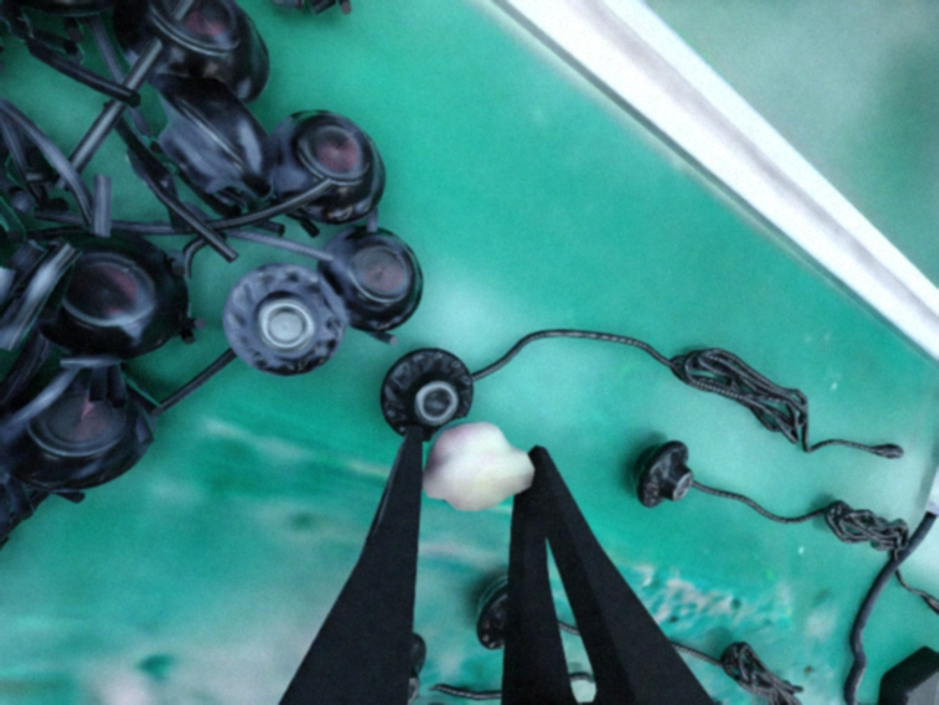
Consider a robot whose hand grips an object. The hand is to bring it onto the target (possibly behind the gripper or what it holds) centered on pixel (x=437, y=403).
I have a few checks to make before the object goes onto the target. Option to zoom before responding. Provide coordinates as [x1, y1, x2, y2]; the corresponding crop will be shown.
[340, 350, 560, 570]
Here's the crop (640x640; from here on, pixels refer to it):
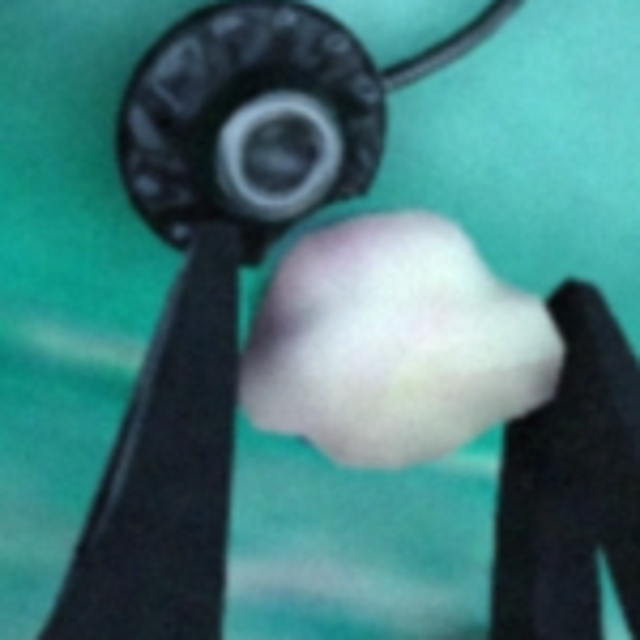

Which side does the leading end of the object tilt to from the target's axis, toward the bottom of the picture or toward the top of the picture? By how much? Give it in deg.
up, 3°

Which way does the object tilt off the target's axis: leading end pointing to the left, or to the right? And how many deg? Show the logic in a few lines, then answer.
Leading end at (368, 309)
10 mm back along its center line: (384, 357)
If it were straight, that would be at (405, 349)
The difference has a component of 19.8 px to the left
At about 9.77 px/mm, that's 19.8 / 9.77 = 2.0 mm
Its rear end leans asin(2.0 / 10) = 12° that way, so its leading end points to the right
Answer: right, 12°

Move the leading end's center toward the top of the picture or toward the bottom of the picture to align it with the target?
up
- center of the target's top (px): (280, 156)
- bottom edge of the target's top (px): (281, 221)
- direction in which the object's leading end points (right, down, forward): [-0.17, -0.24, 0.96]
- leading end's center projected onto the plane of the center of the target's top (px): (245, 176)
